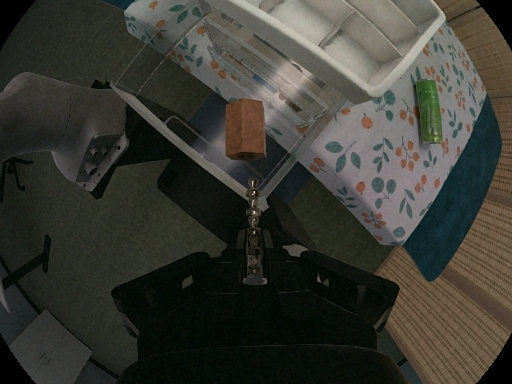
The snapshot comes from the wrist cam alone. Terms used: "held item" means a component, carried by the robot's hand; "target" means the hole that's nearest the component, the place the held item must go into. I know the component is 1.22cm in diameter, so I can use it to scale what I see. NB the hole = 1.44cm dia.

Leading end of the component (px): (253, 178)
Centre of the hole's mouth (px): (246, 156)
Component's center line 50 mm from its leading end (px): (253, 239)
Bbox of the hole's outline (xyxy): [238, 154, 255, 158]
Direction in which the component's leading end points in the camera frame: [-0.02, -0.99, 0.15]
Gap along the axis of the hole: 19.4 mm
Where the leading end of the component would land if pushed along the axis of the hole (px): (252, 155)
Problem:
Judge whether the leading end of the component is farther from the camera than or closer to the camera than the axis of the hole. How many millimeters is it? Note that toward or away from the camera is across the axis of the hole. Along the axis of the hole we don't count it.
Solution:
Unclear from this view: somewhere between 13.0 mm closer and 4.0 mm farther. I'd look again from closer, or from another side.
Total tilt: 6°
